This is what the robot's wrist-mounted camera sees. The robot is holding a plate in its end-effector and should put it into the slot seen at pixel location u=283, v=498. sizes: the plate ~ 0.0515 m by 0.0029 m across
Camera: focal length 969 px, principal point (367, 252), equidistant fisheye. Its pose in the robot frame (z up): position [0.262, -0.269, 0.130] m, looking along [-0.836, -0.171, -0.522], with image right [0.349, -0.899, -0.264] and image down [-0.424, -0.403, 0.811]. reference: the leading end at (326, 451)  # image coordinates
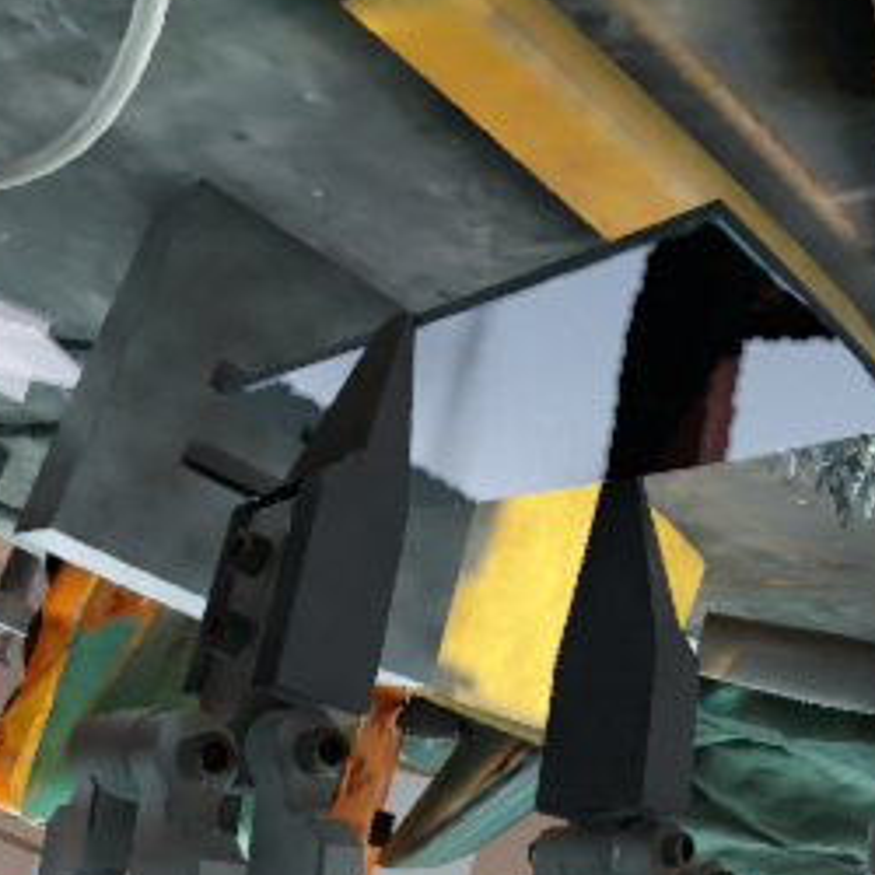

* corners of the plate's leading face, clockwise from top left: (226, 384), (420, 497), (417, 509), (220, 397)
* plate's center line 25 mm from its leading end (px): (405, 434)
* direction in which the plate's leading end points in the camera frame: [-0.59, 0.28, 0.75]
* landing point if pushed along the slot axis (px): (232, 472)
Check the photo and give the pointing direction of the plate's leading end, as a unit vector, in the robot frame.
[-0.96, 0.29, -0.01]
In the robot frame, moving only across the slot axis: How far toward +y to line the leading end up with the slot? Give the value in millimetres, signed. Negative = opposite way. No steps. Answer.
-14.2
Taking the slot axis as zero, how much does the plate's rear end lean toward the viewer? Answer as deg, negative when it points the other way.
0
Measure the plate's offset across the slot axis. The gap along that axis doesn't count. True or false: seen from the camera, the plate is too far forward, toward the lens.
True
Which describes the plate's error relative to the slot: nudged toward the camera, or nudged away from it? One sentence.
It's nudged toward the camera.
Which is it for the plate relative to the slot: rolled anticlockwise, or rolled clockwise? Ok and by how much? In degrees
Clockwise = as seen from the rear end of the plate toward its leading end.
2° clockwise
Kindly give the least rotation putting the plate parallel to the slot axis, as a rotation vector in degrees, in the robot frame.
[0, 0, 1]
